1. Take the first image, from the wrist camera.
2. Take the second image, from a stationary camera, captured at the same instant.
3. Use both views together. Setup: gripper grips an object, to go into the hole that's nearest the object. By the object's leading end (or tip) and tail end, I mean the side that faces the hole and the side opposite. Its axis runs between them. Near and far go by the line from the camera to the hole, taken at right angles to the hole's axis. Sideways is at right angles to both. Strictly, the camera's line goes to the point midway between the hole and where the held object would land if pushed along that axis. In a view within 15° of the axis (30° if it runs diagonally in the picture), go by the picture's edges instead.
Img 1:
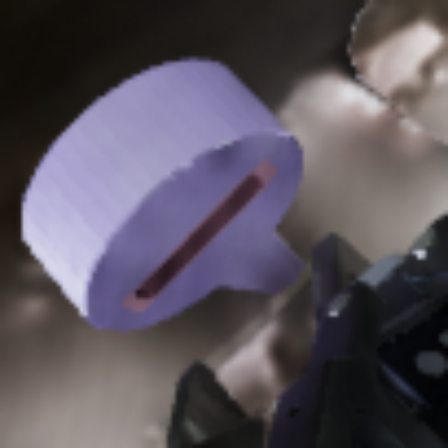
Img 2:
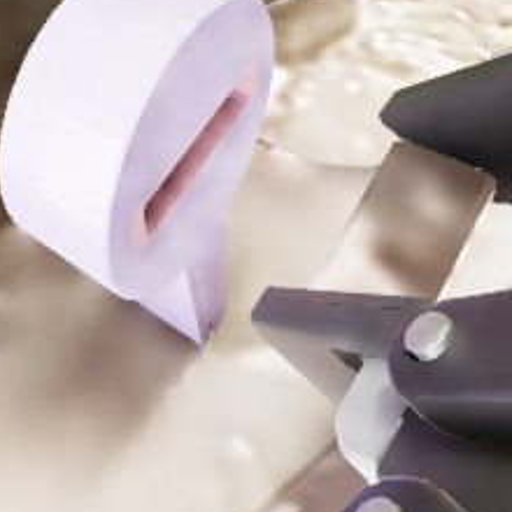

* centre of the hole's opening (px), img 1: (200, 238)
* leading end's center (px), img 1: (275, 320)
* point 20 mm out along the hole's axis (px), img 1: (255, 300)
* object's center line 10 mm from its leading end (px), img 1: (302, 353)
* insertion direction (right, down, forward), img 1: [-0.64, -0.71, 0.29]
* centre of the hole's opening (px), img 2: (201, 149)
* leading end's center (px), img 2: (346, 231)
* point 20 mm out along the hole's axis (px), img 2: (313, 201)
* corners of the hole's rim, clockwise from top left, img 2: (249, 66), (250, 99), (148, 239), (142, 208)
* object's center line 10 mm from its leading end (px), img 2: (416, 268)
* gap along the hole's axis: 25.3 mm
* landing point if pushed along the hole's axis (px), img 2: (201, 162)
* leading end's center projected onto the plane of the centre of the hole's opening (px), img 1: (205, 242)
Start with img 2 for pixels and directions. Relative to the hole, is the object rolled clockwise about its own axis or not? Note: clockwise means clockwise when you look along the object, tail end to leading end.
no
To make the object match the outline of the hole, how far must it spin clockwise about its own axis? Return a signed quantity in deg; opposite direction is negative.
9
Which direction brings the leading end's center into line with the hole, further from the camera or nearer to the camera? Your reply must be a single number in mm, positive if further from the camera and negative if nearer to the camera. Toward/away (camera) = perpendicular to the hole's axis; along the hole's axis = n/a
-2.9
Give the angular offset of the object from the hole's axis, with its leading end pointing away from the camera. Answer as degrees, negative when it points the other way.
1
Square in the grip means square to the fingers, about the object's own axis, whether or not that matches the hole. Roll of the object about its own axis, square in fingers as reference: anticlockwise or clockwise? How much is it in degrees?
anticlockwise, 1°
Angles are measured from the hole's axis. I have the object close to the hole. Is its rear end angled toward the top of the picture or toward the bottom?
Bottom
